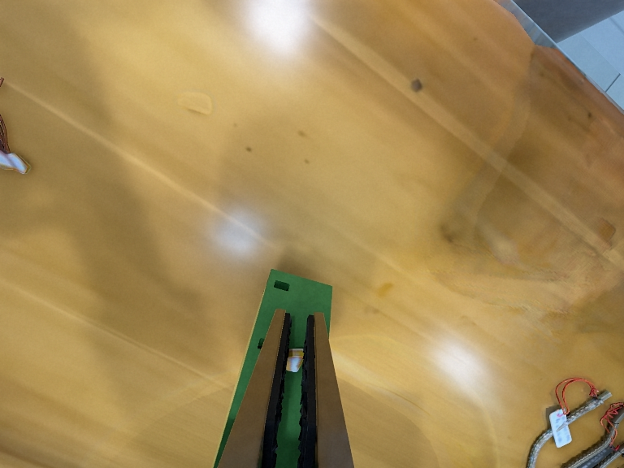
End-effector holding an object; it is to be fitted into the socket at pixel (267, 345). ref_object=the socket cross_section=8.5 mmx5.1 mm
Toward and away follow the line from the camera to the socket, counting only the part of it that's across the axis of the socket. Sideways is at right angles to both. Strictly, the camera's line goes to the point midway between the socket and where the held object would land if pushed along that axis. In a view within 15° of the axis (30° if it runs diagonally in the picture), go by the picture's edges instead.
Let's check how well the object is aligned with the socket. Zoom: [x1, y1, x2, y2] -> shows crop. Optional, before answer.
[230, 310, 360, 440]
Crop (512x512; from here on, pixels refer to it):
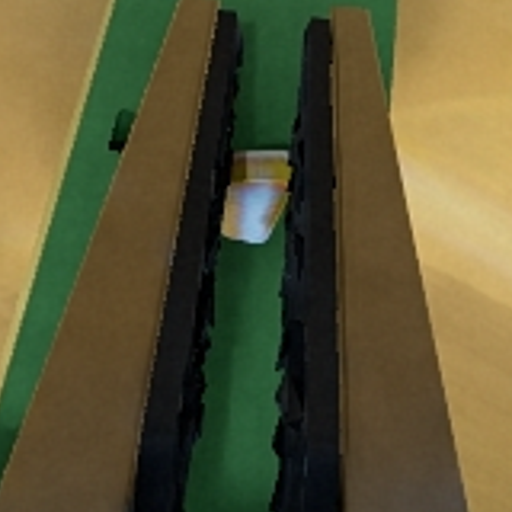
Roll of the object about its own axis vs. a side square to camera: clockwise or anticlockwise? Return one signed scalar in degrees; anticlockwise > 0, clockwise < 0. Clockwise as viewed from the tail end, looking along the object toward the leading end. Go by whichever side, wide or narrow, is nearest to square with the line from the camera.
12
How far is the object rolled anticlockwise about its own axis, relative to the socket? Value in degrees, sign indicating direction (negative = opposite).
3
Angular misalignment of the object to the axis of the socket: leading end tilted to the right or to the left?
Right
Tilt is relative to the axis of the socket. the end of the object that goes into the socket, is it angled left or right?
right
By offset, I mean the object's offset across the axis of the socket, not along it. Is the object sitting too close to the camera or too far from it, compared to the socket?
Too close
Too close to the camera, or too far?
Too close.
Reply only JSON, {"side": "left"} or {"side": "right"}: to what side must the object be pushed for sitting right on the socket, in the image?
{"side": "left"}
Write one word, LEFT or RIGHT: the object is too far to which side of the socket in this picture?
RIGHT
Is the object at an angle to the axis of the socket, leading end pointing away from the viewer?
No
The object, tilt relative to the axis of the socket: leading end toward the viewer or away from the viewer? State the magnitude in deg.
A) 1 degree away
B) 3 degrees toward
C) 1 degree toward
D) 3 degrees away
B
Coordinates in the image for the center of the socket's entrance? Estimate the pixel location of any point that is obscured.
(148, 137)
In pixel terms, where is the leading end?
(244, 231)
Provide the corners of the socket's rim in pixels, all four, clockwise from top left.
(119, 107), (187, 125), (178, 167), (107, 149)
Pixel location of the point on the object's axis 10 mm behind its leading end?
(257, 187)
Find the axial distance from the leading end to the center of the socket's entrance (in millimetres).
2 mm
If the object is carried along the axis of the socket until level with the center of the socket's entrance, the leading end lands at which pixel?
(239, 238)
